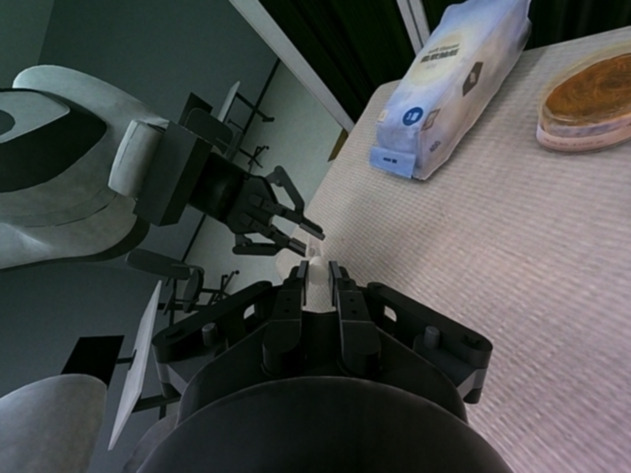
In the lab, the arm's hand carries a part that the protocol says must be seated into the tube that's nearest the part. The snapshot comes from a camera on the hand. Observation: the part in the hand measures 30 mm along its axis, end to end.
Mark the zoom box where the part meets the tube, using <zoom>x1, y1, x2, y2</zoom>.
<zoom>270, 210, 370, 310</zoom>
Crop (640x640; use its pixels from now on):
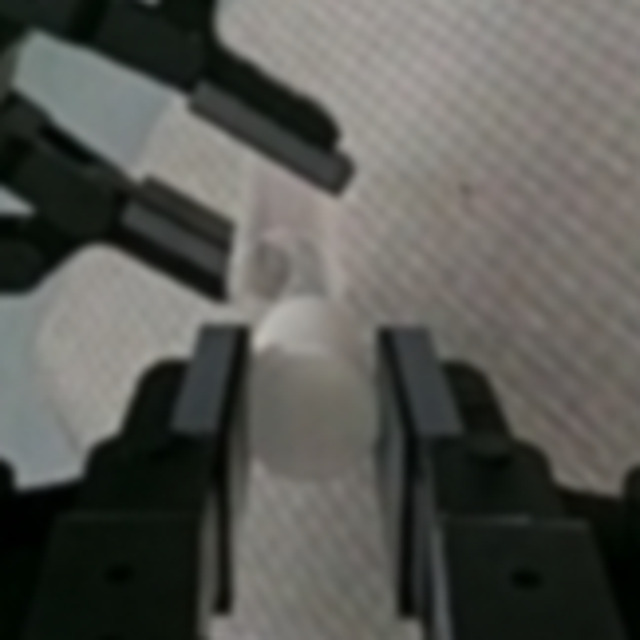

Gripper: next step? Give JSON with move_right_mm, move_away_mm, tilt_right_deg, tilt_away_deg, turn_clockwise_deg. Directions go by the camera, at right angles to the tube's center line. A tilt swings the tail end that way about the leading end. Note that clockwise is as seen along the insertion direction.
{"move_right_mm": -3.4, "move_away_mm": -4.5, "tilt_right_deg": 1, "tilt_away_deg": 1, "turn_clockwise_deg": 0}

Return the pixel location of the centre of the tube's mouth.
(286, 286)

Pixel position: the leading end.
(309, 344)

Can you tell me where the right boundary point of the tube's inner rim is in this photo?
(338, 284)

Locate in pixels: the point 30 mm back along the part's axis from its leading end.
(310, 418)

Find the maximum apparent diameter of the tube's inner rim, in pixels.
103 px

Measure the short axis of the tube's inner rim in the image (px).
98 px

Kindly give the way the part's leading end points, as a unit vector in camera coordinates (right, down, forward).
[0.01, -0.18, 0.98]

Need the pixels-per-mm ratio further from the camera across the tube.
5.6

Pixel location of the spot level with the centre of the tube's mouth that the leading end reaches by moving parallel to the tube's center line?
(307, 310)

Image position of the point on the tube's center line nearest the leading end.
(286, 317)

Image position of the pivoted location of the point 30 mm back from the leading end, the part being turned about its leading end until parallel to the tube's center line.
(314, 421)
